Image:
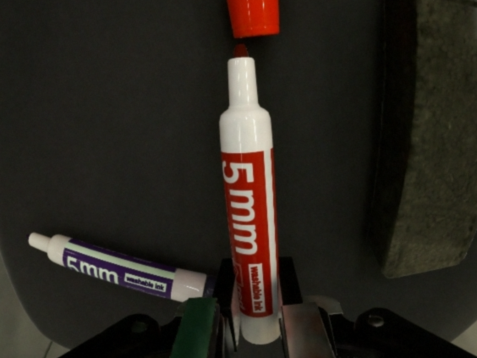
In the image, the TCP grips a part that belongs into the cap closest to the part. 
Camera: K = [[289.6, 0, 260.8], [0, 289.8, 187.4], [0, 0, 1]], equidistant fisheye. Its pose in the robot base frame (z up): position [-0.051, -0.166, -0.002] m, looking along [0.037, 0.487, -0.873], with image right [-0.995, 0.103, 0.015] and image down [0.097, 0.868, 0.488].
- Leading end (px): (239, 44)
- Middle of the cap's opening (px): (256, 35)
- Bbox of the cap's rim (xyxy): [236, 34, 276, 38]
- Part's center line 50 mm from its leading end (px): (250, 191)
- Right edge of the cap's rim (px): (276, 34)
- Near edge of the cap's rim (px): (257, 35)
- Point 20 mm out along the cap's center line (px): (262, 91)
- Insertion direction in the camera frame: [-0.10, -0.87, -0.49]
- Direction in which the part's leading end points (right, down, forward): [-0.06, -0.96, -0.29]
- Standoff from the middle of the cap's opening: 2.4 mm
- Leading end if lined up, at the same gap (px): (257, 42)
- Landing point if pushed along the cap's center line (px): (239, 37)
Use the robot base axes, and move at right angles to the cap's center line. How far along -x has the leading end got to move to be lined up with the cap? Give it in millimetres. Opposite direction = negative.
5.8
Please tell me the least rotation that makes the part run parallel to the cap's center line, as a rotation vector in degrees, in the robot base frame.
[-12, 0, 2]
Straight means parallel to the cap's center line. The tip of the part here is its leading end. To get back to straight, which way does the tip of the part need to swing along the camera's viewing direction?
Toward the camera
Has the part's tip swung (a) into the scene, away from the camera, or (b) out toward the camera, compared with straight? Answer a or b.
a
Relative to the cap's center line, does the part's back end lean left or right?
Left
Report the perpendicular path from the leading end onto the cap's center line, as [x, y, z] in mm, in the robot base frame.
[-5.8, 0.0, -4.8]
